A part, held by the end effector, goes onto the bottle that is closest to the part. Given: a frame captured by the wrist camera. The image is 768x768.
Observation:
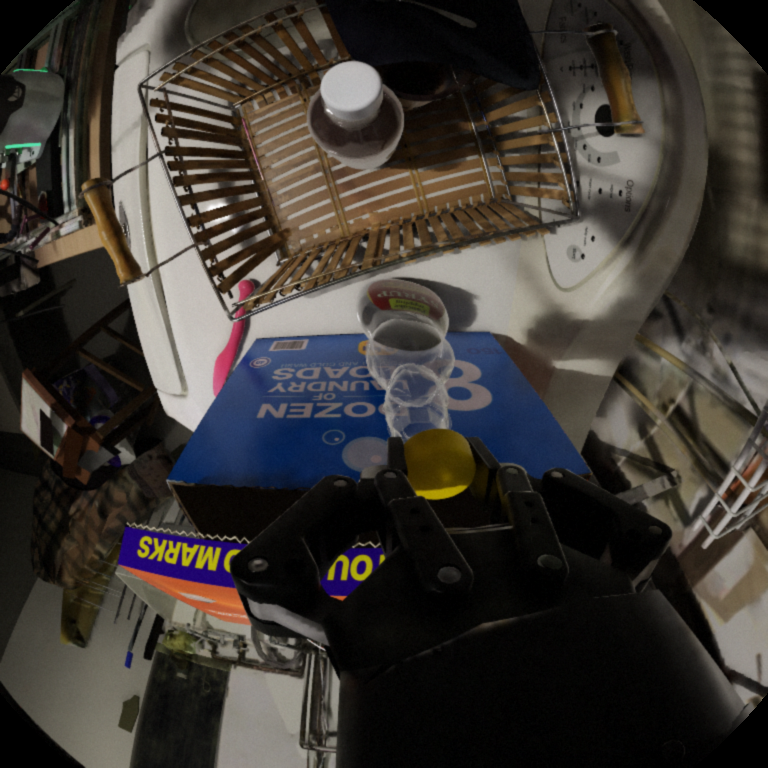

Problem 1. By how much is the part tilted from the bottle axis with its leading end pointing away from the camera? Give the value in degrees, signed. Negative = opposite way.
-1
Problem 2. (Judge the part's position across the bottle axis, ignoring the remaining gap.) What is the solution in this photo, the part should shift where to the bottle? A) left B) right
A
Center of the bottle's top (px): [419, 442]
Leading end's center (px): [435, 455]
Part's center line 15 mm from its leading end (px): [439, 477]
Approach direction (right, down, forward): [-0.02, -0.51, 0.86]
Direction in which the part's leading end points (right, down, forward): [-0.03, -0.53, 0.85]
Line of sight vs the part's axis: 45°
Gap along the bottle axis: 11.0 mm
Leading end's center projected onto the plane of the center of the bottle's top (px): [432, 440]
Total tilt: 1°
